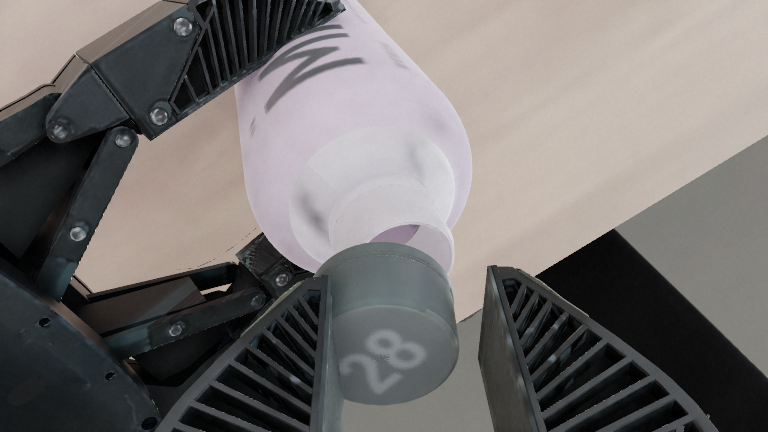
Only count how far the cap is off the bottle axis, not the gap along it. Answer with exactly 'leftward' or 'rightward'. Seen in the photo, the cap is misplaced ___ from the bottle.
leftward

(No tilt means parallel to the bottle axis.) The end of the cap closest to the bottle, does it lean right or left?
It leans right.

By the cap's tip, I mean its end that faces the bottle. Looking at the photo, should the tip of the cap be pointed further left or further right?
It should be pointed further left.

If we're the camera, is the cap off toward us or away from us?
away from us
